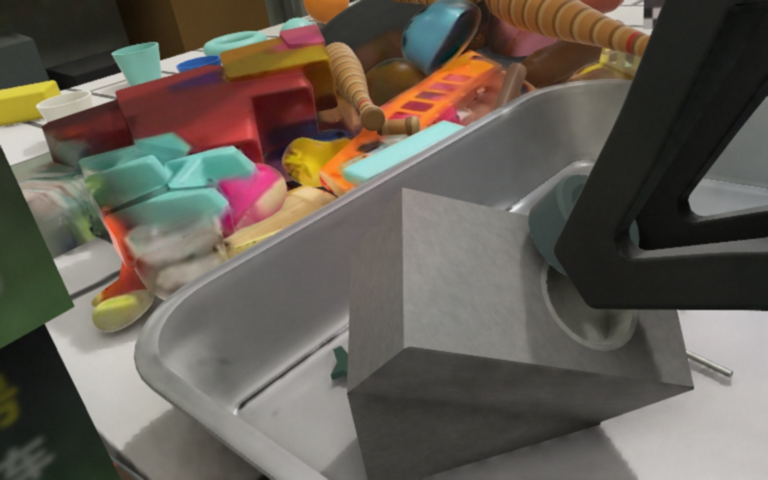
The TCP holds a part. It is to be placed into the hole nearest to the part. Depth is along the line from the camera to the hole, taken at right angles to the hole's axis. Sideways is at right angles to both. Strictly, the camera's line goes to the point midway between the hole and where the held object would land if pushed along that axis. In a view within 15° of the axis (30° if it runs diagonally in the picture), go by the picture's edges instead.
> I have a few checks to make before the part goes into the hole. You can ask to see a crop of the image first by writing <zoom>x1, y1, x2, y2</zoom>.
<zoom>410, 130, 730, 450</zoom>
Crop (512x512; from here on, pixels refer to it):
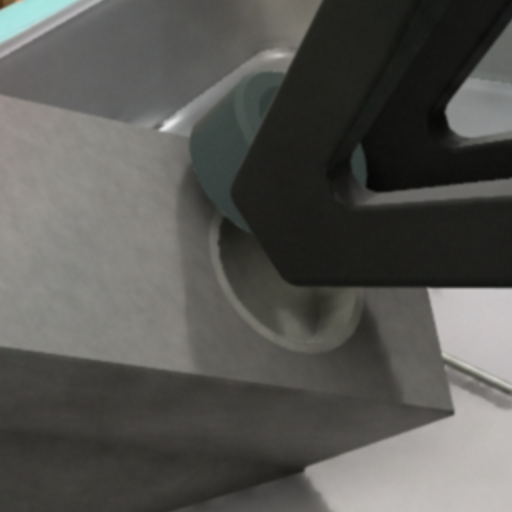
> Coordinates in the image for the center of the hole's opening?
(288, 264)
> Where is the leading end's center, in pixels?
(250, 178)
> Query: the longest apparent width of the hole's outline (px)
167 px
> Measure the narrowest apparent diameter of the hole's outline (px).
117 px
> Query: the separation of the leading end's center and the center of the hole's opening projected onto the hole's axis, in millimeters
3 mm
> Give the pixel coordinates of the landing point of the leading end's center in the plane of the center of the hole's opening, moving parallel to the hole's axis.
(238, 187)
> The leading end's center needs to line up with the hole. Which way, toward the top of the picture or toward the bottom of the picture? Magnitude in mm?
down, 12 mm
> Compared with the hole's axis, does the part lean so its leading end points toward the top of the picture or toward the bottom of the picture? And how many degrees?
down, 3.2 deg
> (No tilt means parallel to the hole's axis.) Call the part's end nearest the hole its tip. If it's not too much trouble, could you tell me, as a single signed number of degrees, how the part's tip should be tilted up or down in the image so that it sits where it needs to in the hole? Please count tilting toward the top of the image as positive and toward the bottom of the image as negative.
+3.2°
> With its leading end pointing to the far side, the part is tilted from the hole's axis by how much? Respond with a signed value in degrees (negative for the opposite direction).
-8.3
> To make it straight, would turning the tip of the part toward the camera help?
No
